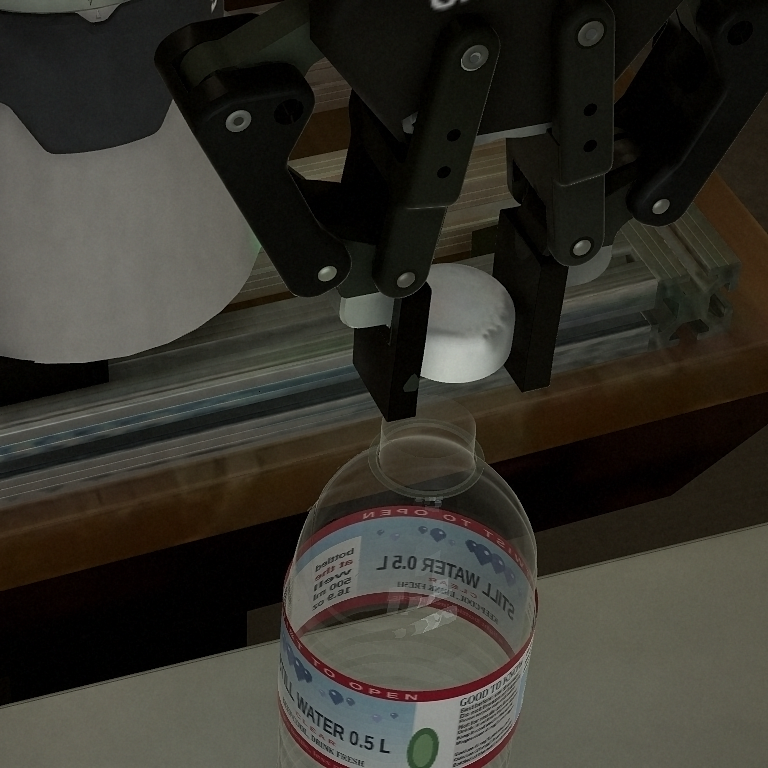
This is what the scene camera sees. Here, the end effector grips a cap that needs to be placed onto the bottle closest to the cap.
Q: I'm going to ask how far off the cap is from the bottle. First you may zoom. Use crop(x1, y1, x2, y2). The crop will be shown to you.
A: crop(260, 200, 610, 550)
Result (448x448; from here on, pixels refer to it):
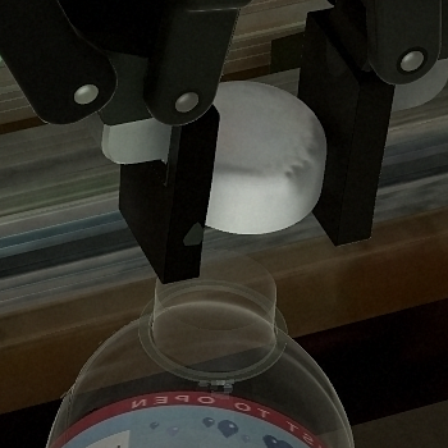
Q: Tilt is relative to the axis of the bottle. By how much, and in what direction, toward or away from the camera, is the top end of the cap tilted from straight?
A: 5° toward the camera
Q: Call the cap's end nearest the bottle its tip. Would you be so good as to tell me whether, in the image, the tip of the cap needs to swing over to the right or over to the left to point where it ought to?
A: It needs to swing 3° over to the right.
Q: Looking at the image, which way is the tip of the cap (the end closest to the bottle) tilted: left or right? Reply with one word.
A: left
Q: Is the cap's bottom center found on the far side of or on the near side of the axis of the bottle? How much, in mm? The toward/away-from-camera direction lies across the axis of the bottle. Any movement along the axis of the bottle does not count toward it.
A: 4.8 mm to the near side
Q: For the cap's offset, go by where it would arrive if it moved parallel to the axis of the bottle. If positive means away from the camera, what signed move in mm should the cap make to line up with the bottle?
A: +4.8 mm
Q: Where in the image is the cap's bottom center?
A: (241, 178)
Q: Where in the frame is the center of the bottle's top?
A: (215, 289)
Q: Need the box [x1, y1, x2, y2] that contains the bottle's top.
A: [155, 248, 276, 330]
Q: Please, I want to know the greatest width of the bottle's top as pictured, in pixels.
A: 122
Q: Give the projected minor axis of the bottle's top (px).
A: 81
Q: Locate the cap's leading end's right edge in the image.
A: (321, 187)
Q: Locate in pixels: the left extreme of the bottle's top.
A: (154, 284)
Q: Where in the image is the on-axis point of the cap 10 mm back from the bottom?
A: (247, 137)
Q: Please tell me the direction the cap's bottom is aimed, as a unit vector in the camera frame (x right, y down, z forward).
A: [-0.09, 0.69, 0.72]
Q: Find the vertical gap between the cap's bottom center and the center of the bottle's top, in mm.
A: 31.0
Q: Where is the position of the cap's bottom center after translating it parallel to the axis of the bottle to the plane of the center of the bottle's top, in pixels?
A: (230, 307)
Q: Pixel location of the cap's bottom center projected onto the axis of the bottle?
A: (226, 159)
